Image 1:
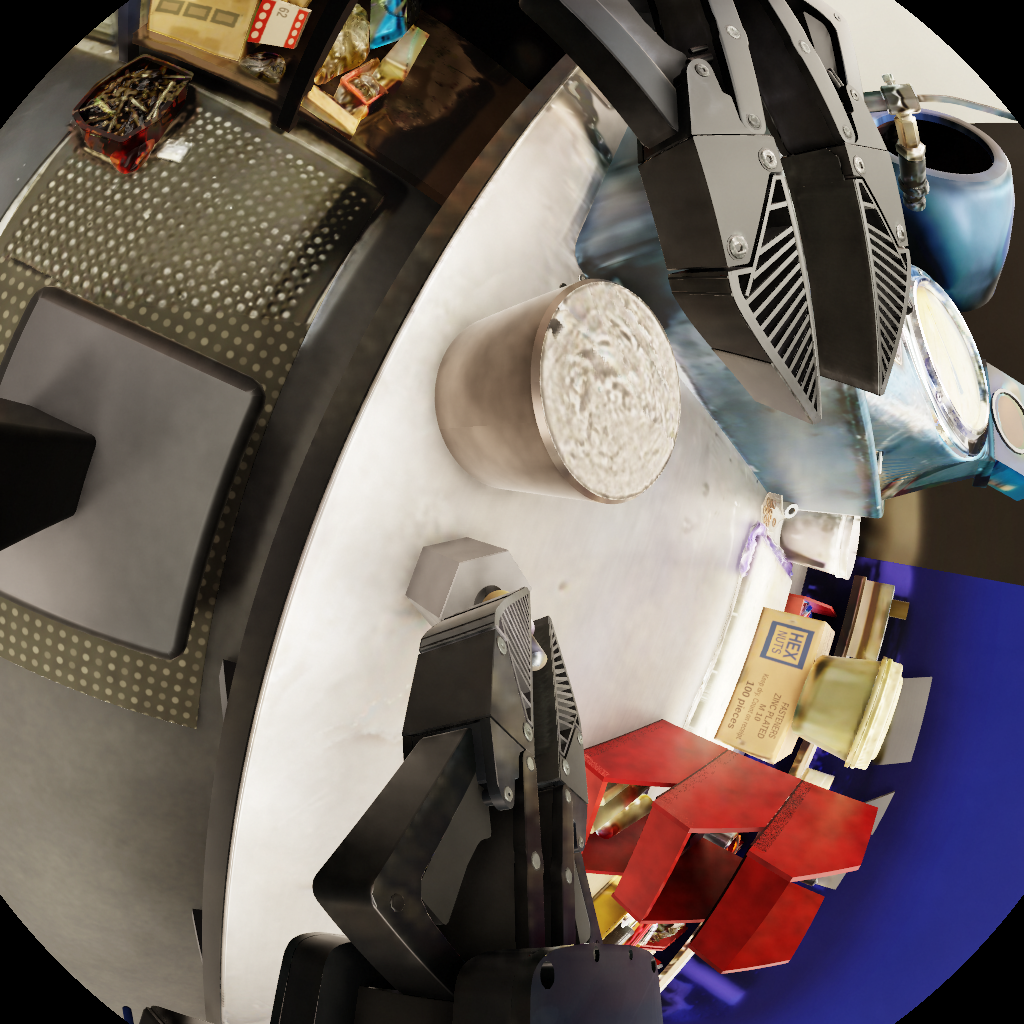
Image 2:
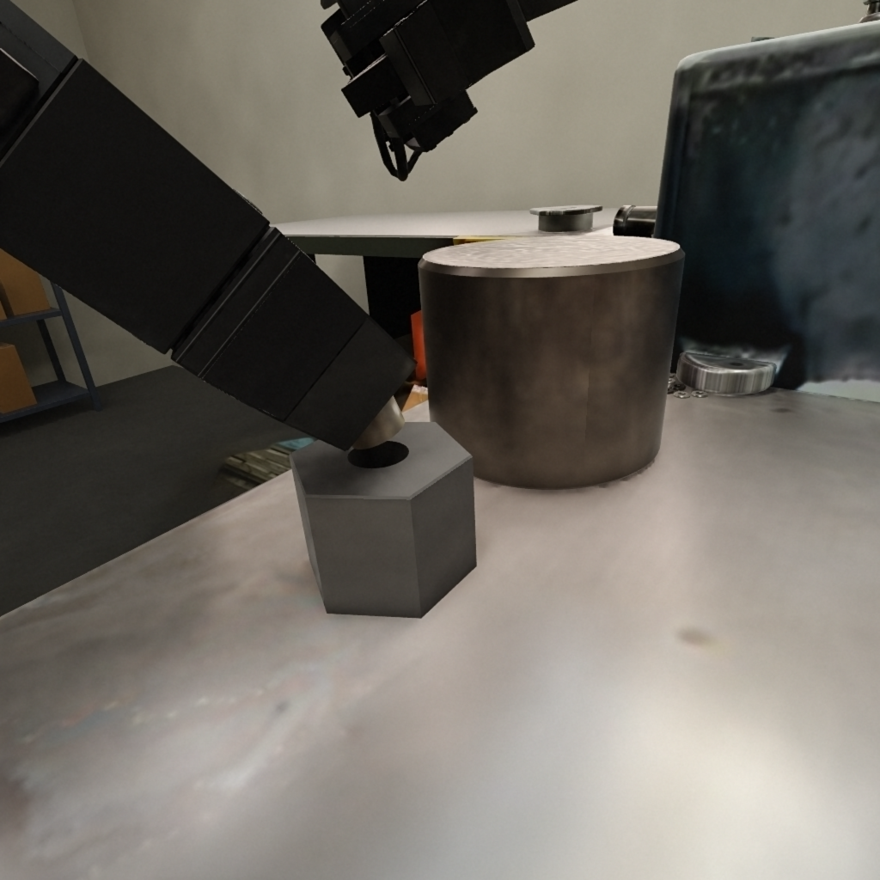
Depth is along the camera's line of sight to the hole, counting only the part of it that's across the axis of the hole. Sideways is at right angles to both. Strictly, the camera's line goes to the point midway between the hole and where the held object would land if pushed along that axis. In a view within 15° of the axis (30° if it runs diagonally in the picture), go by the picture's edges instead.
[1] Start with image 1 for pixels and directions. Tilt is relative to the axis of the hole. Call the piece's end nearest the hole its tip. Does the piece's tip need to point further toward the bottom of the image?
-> Yes
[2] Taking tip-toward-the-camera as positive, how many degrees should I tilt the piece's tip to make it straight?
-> 10 degrees
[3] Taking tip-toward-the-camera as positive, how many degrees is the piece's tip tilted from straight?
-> -10 degrees
